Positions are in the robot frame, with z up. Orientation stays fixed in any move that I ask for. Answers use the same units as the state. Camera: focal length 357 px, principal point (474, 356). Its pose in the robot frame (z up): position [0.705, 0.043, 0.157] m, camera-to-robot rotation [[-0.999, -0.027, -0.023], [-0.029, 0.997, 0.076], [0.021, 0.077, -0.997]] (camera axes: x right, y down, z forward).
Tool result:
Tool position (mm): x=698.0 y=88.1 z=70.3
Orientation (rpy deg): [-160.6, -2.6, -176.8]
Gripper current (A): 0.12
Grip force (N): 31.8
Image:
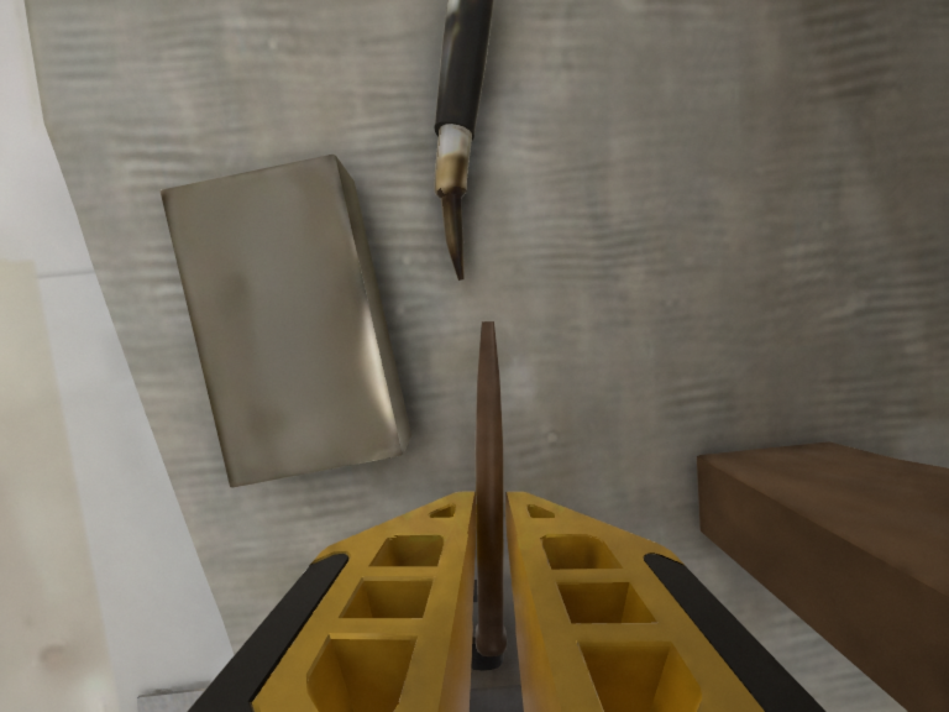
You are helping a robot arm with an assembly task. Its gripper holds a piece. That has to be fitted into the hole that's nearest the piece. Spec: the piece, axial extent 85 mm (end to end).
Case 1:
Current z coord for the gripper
70.3 mm

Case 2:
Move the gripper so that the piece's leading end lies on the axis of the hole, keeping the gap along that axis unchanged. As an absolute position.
x=699.8 y=88.2 z=70.5
